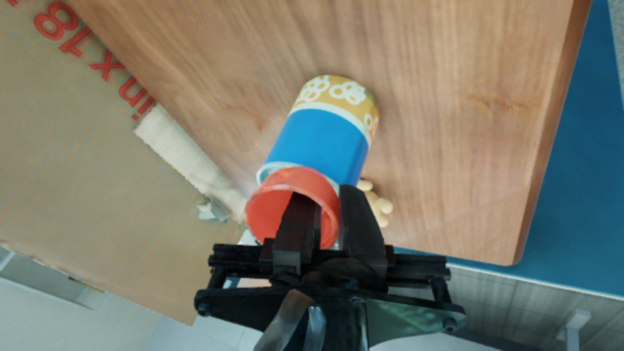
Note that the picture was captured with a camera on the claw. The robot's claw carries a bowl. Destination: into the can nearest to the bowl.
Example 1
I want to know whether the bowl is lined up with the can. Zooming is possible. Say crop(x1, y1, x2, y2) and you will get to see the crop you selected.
crop(210, 60, 420, 270)
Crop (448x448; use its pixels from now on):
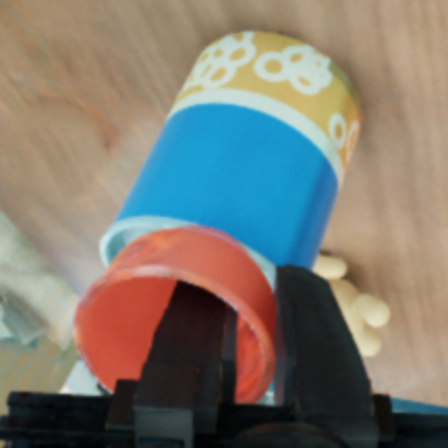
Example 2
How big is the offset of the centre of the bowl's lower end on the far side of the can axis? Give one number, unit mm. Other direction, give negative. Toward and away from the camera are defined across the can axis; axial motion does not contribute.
-29.4
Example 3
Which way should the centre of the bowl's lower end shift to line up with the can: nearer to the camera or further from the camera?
further
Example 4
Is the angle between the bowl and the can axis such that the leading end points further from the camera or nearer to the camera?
further
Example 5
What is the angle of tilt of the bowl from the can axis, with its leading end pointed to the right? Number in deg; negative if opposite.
-1
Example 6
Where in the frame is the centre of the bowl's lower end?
x=203, y=268
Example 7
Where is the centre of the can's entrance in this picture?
x=197, y=288
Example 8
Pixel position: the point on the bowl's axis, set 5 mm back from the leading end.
x=199, y=280
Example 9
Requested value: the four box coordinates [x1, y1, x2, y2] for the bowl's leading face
[151, 221, 257, 311]
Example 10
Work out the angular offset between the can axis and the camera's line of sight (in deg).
65
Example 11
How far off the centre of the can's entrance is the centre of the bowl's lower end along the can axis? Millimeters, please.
7.9 mm
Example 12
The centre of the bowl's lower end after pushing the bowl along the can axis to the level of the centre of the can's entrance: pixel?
x=214, y=243
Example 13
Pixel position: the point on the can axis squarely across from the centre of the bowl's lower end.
x=187, y=310
